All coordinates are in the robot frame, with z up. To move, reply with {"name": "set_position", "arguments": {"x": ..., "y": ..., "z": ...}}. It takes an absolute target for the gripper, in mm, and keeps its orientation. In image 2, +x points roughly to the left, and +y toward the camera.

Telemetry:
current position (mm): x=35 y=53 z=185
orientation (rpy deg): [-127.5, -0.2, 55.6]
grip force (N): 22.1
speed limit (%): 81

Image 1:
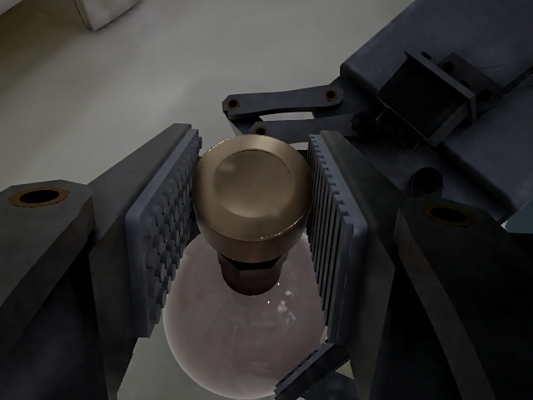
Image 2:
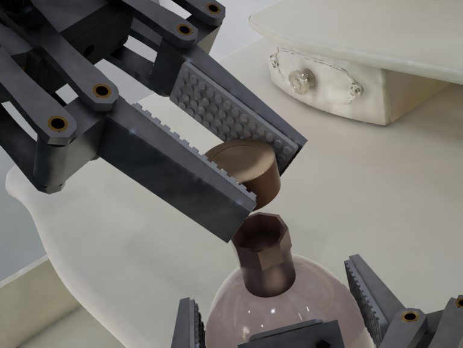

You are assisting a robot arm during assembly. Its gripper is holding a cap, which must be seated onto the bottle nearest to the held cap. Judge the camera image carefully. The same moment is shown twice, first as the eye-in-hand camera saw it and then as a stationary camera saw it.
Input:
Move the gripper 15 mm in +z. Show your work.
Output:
Now at x=35 y=53 z=185
Move by x=0 y=0 z=15
x: 35 + 0 = 35
y: 53 + 0 = 53
z: 185 + 15 = 200
Answer: {"name": "set_position", "arguments": {"x": 35, "y": 53, "z": 200}}

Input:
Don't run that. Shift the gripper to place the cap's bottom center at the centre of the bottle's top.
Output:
{"name": "set_position", "arguments": {"x": 33, "y": 55, "z": 165}}
